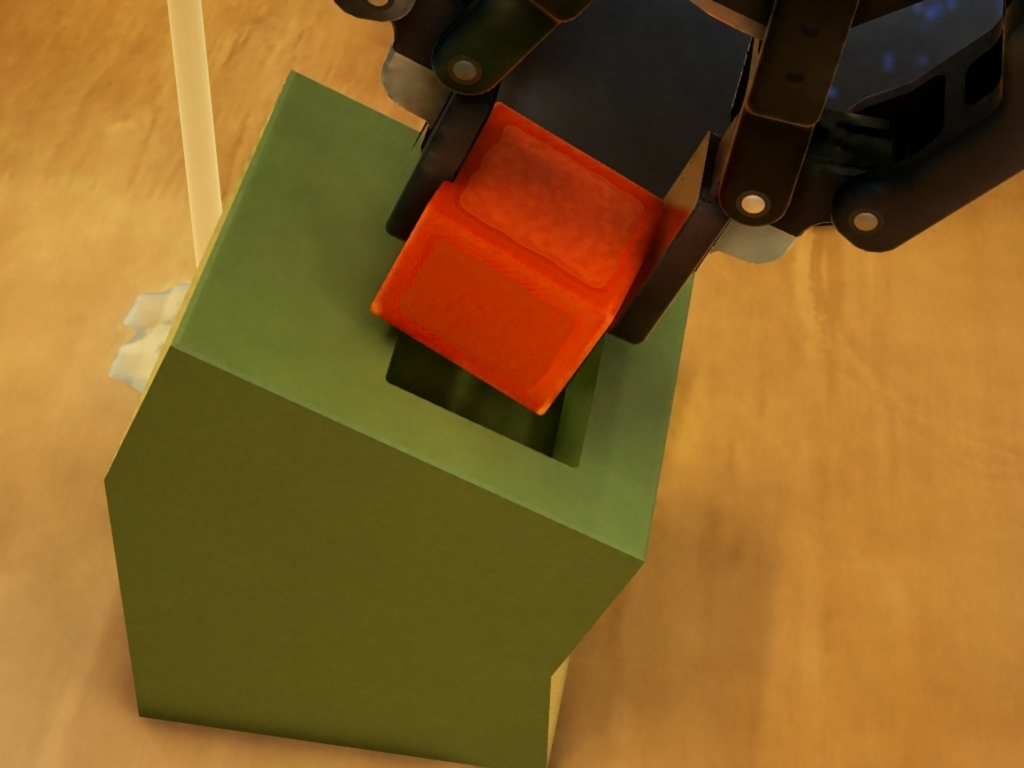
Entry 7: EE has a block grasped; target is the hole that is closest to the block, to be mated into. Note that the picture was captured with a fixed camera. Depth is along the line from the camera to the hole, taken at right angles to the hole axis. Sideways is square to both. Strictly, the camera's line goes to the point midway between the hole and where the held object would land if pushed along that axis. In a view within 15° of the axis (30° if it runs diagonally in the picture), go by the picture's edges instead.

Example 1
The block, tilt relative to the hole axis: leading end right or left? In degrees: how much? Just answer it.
0°

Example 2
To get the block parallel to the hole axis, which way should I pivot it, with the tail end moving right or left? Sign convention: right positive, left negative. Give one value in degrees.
0

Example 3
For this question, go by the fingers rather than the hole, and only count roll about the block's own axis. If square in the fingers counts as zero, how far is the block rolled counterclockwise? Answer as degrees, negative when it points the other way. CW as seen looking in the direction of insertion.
-11

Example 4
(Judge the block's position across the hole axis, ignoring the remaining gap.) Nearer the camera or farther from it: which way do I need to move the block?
Nearer the camera.

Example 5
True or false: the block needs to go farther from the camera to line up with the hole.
False

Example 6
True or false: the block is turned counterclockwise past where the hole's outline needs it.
False

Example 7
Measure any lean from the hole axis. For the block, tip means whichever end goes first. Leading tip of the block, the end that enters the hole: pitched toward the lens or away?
Away

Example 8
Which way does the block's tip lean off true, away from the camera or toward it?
Away

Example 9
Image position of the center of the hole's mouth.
(500, 353)

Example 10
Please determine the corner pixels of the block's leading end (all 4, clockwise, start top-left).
(445, 195), (608, 295), (541, 419), (366, 311)

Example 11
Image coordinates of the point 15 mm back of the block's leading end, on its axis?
(523, 252)

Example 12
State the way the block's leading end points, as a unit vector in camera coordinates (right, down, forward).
[-0.39, 0.59, 0.71]

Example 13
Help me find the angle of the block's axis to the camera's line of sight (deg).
47

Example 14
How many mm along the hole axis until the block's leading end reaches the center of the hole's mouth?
5 mm

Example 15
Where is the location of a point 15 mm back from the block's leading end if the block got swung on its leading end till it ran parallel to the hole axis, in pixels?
(526, 250)

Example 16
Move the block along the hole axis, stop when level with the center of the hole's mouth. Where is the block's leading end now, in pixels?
(480, 321)
